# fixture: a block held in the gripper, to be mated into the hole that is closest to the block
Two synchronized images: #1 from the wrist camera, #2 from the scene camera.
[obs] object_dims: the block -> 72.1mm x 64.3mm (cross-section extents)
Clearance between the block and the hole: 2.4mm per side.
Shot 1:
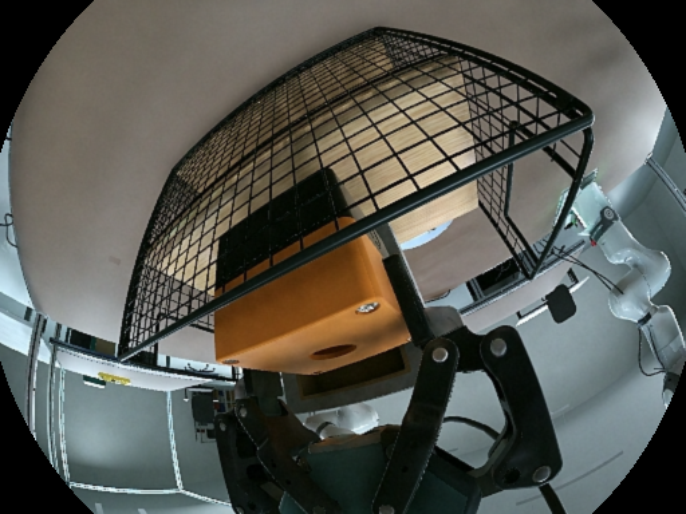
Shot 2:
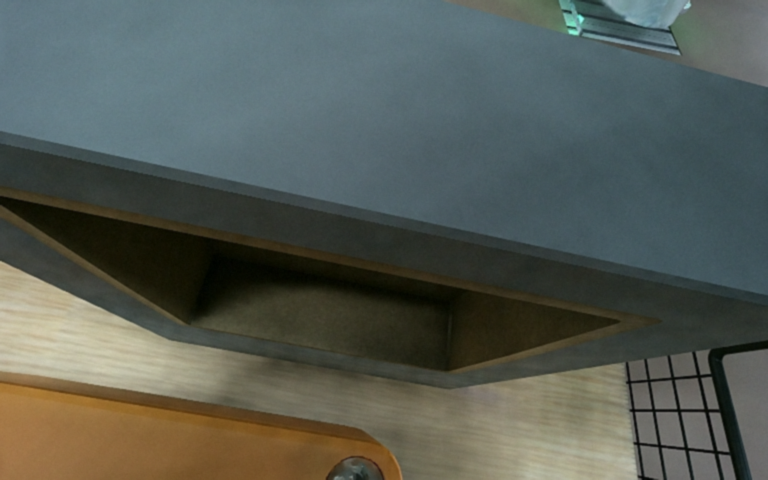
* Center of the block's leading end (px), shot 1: (351, 310)
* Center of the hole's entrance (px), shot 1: (339, 337)
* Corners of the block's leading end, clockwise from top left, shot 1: (298, 288), (383, 245), (421, 336), (316, 374)
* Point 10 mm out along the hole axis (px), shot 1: (332, 335)
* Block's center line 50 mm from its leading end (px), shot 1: (305, 282)
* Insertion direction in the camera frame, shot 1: [0.44, 0.42, 0.79]
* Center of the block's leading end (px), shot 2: (201, 402)
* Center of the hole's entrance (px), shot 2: (322, 323)
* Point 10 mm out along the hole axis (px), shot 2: (311, 375)
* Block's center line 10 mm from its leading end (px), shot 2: (182, 459)
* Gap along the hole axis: 17.7 mm
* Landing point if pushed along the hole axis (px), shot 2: (231, 315)
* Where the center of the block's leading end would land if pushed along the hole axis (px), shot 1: (361, 316)
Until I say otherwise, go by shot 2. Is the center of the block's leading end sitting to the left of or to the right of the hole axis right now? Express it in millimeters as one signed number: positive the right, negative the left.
-18.6
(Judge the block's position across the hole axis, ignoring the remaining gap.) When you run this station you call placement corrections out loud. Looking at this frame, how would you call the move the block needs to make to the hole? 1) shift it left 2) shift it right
2
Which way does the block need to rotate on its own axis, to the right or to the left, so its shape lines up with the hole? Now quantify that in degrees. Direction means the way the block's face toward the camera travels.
Right, 2°
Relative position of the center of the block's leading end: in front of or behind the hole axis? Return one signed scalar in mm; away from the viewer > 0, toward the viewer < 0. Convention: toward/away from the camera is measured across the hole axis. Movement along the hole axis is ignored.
12.1
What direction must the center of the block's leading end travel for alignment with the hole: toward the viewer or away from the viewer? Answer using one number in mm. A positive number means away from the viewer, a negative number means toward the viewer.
-12.1
